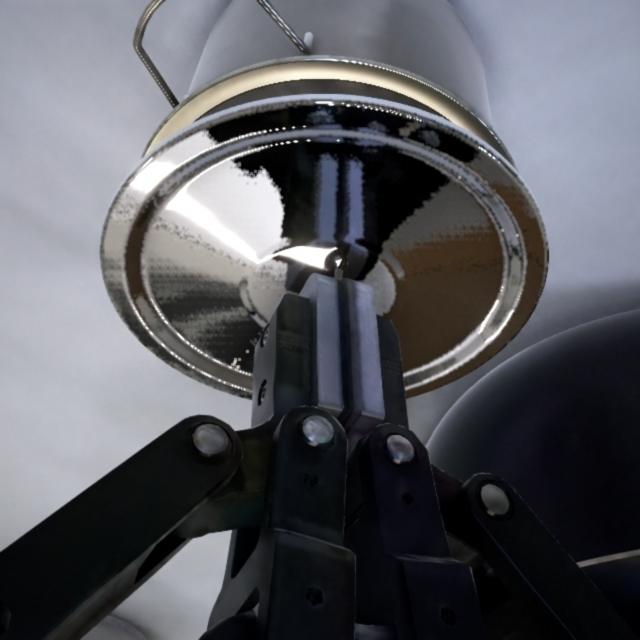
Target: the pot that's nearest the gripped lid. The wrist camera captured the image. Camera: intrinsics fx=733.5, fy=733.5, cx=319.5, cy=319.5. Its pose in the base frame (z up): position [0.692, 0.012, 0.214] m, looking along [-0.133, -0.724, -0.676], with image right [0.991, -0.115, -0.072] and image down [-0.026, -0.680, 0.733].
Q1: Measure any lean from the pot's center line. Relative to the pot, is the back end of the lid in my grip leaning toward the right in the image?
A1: Yes
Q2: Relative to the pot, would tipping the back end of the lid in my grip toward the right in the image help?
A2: No
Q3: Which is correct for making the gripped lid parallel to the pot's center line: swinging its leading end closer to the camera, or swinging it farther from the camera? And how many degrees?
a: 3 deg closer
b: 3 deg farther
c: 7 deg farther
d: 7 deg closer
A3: b
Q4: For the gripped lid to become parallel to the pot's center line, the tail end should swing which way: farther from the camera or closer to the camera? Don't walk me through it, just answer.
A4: closer
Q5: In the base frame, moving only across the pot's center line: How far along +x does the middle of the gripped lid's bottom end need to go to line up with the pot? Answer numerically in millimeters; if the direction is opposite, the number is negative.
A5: -1
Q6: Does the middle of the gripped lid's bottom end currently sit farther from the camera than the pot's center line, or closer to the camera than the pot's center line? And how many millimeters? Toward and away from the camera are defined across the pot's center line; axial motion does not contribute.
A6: closer, 5 mm
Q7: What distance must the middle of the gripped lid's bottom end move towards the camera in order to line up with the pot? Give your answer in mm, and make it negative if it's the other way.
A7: -5
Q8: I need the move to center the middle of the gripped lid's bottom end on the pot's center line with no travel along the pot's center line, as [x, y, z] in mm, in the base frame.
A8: [-1.1, -4.5, 0.0]
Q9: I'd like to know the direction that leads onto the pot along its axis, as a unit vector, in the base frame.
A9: [0.00, 0.00, -1.00]
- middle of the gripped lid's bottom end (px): [323, 282]
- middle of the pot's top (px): [326, 241]
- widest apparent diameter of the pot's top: 396 px
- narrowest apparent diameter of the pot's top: 304 px
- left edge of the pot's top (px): [131, 221]
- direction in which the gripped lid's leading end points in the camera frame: [0.01, -0.77, 0.64]
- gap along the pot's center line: 20 mm
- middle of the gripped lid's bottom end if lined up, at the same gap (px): [321, 296]
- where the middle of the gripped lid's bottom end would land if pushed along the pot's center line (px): [329, 227]
